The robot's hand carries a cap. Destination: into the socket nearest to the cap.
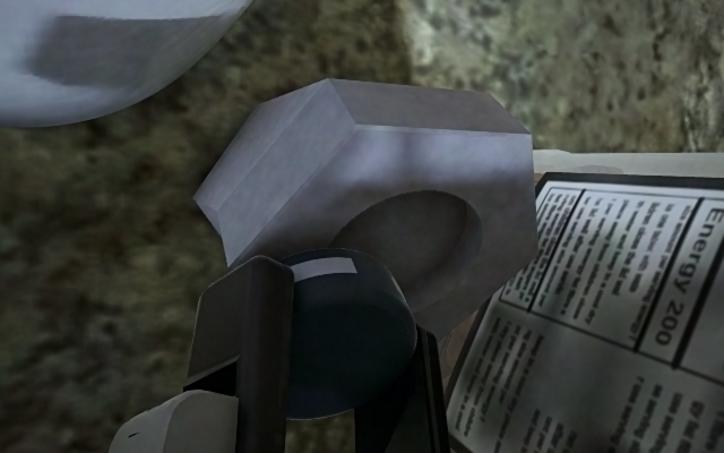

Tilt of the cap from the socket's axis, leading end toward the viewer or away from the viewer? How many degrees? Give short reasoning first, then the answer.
If it were straight, the cap would be seen about 51° from end-on
It's seen about 48° from end-on
Its back end leans 51 - 48 = 3° toward the viewer, so its leading end points away from the viewer
=> Away, 3°
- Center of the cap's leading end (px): [315, 315]
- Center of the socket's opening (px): [402, 261]
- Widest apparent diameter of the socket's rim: 176 px
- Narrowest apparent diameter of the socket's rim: 114 px
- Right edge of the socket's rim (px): [482, 227]
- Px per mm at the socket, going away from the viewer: 2.9
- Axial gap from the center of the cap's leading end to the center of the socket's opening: 4.2 mm
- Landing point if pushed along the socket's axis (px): [310, 301]
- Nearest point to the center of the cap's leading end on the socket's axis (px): [409, 274]
